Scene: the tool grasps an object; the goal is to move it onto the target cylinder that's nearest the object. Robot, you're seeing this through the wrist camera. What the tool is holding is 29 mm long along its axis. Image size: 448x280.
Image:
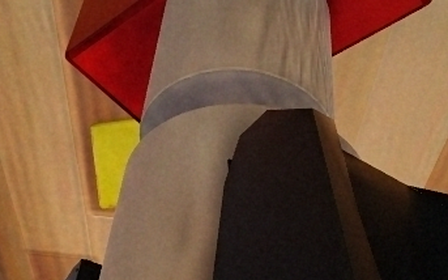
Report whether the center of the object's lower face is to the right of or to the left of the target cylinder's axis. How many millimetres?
right, 1.6 mm
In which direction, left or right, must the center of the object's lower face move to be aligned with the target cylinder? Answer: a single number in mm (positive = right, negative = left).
-1.6
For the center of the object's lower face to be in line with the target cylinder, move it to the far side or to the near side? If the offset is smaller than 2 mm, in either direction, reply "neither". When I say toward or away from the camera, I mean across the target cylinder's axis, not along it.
far side
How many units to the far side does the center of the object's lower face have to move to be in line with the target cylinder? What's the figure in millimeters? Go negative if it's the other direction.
+9.9
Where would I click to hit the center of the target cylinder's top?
(236, 148)
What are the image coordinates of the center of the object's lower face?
(245, 193)
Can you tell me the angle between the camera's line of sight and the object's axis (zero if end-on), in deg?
49 degrees
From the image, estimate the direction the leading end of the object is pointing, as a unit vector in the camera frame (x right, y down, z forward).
[0.09, -0.77, 0.64]
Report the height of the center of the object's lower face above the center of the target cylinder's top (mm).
16.7 mm
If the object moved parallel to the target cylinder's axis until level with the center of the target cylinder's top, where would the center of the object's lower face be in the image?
(251, 96)
